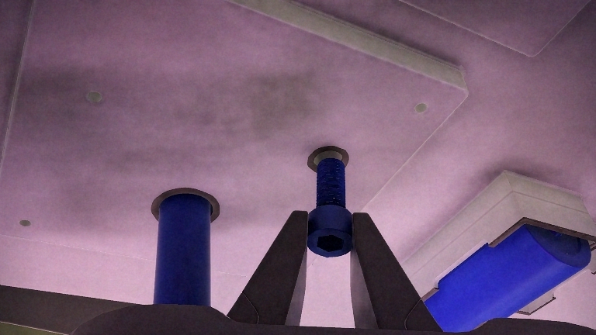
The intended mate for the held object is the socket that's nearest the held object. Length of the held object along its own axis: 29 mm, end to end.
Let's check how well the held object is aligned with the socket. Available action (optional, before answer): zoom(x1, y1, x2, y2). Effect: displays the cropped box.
zoom(230, 100, 390, 260)
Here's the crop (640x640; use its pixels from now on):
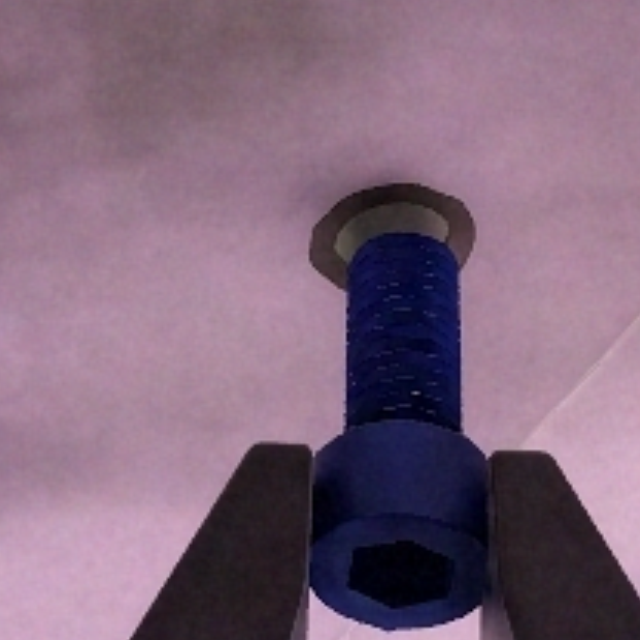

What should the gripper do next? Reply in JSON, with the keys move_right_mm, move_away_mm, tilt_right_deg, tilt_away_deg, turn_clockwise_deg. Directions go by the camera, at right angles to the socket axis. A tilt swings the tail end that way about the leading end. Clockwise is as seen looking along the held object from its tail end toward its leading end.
{"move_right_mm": -0.5, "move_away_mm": 1.7, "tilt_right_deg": 8, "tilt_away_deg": 5, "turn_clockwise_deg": 0}
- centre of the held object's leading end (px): [403, 265]
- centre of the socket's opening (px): [392, 242]
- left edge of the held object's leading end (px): [347, 269]
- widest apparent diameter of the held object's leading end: 111 px
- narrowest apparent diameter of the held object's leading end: 78 px
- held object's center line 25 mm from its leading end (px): [396, 533]
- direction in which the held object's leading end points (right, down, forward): [0.06, -0.71, 0.70]
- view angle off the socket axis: 49.2°
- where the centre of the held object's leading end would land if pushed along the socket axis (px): [396, 226]
